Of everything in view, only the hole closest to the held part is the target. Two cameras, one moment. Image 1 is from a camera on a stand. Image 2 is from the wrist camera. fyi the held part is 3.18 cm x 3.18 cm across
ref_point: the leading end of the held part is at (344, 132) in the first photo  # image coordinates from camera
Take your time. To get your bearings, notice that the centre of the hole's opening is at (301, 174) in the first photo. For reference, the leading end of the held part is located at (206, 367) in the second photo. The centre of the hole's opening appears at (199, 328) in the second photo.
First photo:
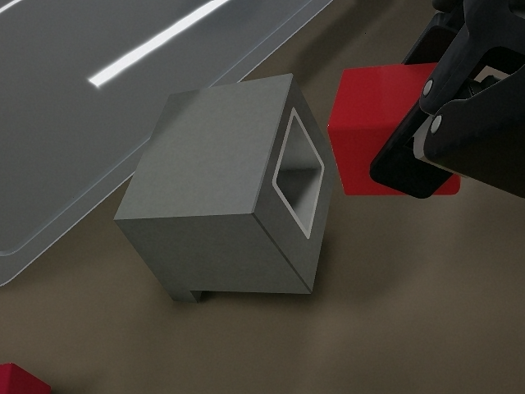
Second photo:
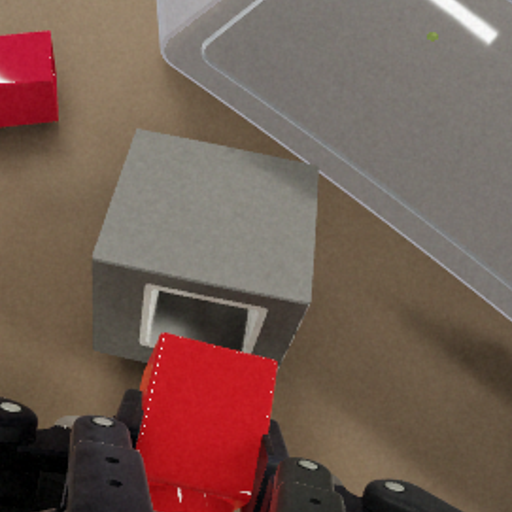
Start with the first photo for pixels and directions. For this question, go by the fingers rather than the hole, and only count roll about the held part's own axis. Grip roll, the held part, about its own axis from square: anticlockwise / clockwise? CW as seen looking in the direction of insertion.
clockwise
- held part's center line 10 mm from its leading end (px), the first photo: (373, 131)
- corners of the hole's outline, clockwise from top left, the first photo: (294, 113), (322, 167), (307, 232), (275, 182)
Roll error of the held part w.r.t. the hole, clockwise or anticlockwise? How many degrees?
clockwise, 7°
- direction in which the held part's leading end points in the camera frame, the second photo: [0.19, -0.77, 0.61]
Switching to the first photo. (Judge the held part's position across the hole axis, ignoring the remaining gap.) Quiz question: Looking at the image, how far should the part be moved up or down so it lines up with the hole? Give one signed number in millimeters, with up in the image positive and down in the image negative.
-14 mm
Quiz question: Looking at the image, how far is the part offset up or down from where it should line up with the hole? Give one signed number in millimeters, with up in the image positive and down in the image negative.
+14 mm
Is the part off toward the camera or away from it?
toward
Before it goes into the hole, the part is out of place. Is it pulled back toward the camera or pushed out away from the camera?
Pulled back
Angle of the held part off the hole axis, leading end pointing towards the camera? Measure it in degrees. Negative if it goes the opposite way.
4
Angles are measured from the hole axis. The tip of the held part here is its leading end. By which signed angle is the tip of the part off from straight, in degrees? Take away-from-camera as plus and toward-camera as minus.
-4°
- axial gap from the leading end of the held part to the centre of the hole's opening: 22 mm
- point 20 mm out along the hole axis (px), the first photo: (350, 170)
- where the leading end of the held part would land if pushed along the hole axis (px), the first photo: (287, 139)
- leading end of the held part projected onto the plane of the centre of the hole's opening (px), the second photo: (218, 303)
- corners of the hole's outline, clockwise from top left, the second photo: (152, 289), (259, 311), (240, 362), (145, 342)
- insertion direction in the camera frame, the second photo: [0.18, -0.71, 0.68]
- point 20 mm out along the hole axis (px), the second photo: (188, 383)
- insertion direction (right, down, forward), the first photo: [-0.89, 0.05, 0.46]
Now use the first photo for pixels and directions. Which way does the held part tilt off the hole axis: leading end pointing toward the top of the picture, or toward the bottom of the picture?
up
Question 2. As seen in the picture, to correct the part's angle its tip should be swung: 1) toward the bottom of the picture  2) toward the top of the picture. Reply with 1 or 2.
1
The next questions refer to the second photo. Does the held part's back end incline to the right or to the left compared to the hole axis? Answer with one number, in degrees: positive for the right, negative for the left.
0
